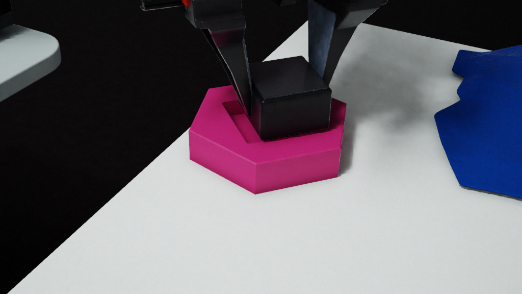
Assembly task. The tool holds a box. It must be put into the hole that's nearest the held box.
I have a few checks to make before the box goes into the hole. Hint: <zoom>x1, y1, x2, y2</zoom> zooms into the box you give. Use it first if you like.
<zoom>200, 0, 400, 200</zoom>
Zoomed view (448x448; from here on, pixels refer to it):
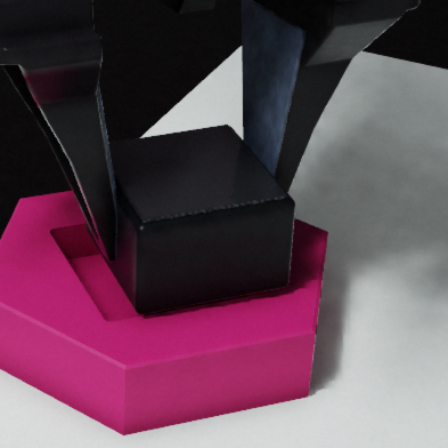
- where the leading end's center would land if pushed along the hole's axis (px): (184, 264)
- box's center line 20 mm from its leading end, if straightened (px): (187, 201)
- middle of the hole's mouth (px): (158, 259)
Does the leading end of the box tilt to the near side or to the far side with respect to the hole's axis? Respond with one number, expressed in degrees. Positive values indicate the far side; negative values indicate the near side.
1
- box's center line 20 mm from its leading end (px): (186, 202)
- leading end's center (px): (184, 259)
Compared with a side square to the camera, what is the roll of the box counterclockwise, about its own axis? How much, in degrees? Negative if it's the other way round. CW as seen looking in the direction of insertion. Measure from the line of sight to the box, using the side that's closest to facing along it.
22
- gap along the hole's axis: 2.0 mm
